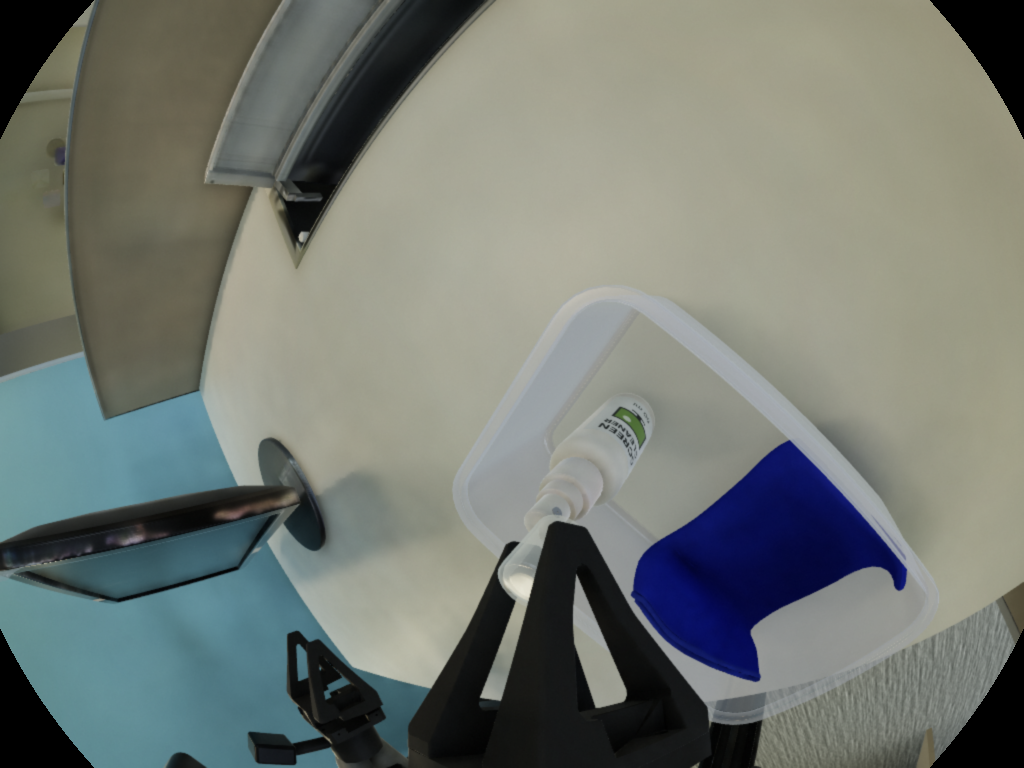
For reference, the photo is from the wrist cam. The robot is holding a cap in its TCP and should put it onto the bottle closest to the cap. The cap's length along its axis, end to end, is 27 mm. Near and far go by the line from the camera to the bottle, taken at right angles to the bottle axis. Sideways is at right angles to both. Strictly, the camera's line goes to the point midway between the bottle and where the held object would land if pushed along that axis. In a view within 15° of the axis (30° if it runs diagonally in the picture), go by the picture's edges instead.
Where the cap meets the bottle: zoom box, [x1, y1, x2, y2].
[510, 460, 660, 610]
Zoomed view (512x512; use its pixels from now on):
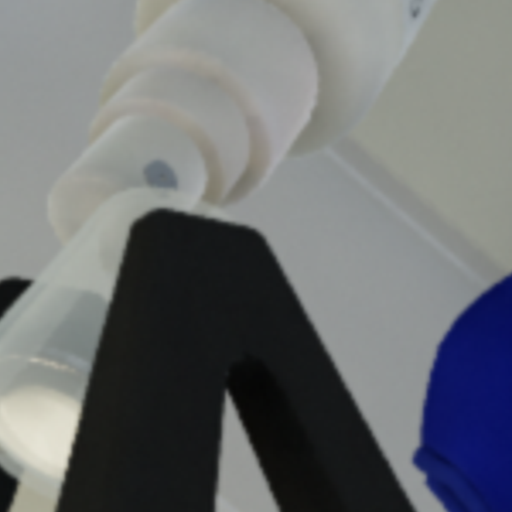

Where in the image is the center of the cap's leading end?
(182, 267)

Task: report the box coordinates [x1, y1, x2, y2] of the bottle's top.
[44, 173, 155, 277]

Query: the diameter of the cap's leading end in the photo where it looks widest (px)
203 px

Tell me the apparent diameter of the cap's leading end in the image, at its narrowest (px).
138 px

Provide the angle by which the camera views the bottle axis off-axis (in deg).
44°

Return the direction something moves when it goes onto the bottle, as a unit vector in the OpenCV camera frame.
[0.51, -0.24, 0.82]

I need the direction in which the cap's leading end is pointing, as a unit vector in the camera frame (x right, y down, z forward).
[0.53, -0.30, 0.79]

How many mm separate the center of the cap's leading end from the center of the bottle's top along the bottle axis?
2.4 mm

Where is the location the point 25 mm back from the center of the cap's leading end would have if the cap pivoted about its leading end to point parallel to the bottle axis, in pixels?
(65, 415)

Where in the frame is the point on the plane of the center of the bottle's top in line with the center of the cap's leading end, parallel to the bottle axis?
(191, 254)

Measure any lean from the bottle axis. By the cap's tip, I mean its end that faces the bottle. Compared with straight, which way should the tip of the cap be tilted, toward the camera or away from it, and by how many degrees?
Away from the camera, 4°

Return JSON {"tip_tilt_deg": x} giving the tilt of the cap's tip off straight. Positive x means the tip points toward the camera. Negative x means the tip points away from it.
{"tip_tilt_deg": 4}

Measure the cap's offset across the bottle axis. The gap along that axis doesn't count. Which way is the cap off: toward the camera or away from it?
Toward the camera, 5.2 mm.

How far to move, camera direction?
5.2 mm away from the camera.

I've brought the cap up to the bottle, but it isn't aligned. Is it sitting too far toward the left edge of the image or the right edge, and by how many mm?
The right edge, 9.8 mm
